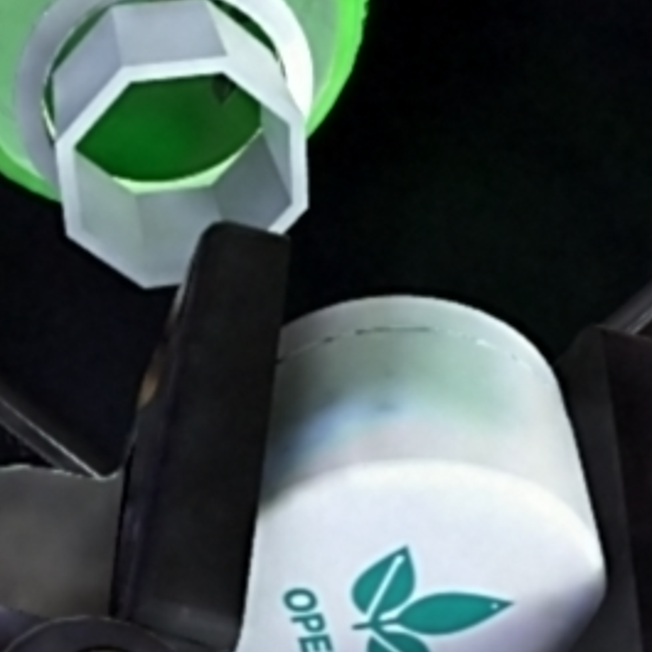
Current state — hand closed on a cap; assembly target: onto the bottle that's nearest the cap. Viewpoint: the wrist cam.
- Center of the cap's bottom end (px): (388, 440)
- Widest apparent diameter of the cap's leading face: 353 px
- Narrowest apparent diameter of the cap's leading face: 267 px
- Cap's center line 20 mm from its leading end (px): (402, 614)
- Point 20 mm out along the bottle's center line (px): (215, 291)
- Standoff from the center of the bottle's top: 22 mm
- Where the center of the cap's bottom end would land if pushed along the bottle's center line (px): (329, 300)
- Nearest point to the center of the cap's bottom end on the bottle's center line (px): (219, 308)
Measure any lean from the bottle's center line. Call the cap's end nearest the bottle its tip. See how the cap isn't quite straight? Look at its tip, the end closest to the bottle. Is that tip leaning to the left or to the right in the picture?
Right
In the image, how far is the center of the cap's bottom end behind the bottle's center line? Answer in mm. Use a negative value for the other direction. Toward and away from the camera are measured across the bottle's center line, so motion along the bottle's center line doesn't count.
18
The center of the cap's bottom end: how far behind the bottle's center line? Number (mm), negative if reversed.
18
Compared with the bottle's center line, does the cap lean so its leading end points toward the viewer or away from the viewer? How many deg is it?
Away, 4°
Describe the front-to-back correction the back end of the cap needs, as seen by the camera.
Leaning away from the camera
